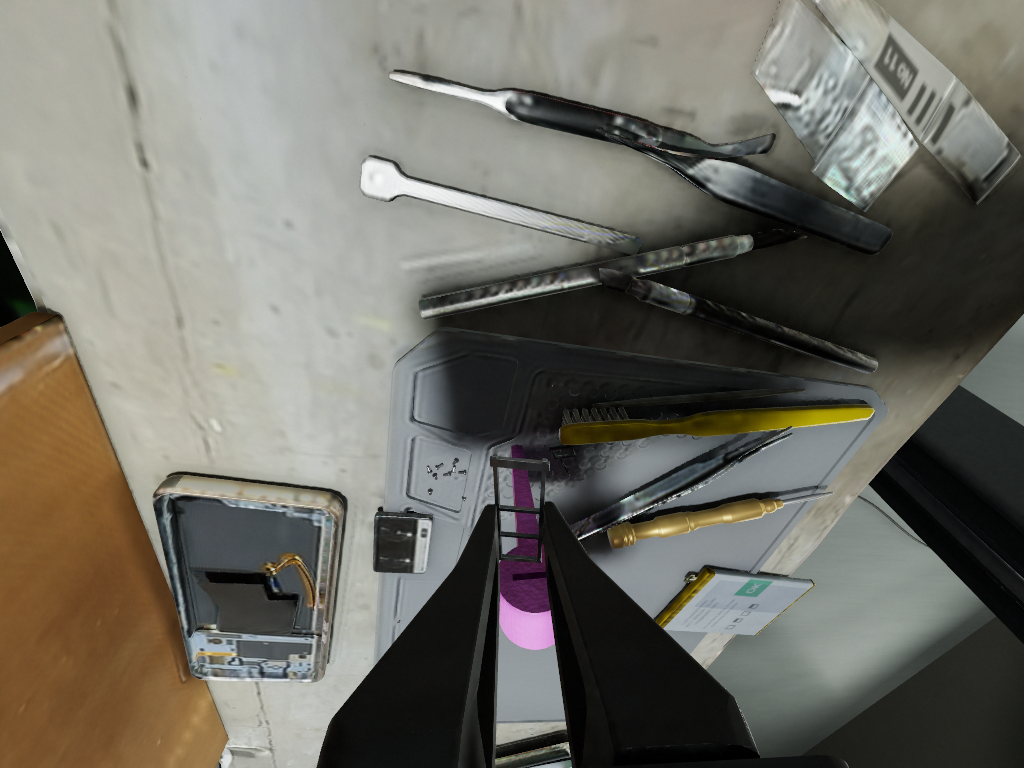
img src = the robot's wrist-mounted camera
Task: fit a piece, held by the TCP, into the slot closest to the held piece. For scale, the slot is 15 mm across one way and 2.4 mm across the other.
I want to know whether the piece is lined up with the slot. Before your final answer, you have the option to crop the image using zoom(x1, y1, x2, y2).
zoom(400, 440, 610, 650)
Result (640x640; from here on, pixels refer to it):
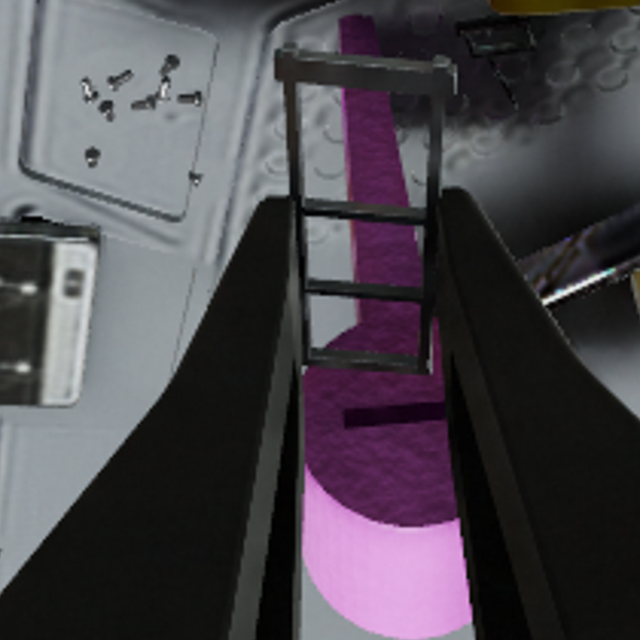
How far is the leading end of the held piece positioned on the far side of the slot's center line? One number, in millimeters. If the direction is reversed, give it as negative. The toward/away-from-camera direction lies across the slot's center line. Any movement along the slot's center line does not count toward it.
-4
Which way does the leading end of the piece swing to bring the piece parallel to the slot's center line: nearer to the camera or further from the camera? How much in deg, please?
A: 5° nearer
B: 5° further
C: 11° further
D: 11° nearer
B
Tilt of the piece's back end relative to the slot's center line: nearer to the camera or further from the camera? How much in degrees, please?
further, 5°
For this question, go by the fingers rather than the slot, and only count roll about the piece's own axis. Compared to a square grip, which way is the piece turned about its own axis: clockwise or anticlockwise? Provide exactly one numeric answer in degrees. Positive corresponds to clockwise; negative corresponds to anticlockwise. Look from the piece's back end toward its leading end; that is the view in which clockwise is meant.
11
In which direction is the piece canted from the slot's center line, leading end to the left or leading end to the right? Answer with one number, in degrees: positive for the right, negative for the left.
0
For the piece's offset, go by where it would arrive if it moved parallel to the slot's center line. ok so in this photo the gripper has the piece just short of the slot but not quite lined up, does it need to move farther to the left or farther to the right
farther to the right
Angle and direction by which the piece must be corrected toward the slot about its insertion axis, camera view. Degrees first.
14° counterclockwise
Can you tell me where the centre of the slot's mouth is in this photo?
(409, 413)
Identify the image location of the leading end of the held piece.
(364, 369)
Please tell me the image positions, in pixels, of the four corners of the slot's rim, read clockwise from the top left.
(342, 409), (473, 398), (477, 417), (344, 429)
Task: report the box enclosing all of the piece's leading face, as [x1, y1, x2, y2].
[296, 354, 432, 384]
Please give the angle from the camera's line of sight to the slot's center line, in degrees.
32°
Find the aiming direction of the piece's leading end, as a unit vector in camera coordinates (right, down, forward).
[0.01, 0.87, 0.50]
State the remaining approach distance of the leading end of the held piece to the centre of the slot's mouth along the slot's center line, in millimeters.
14 mm
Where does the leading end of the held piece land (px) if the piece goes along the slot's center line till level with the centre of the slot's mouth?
(365, 442)
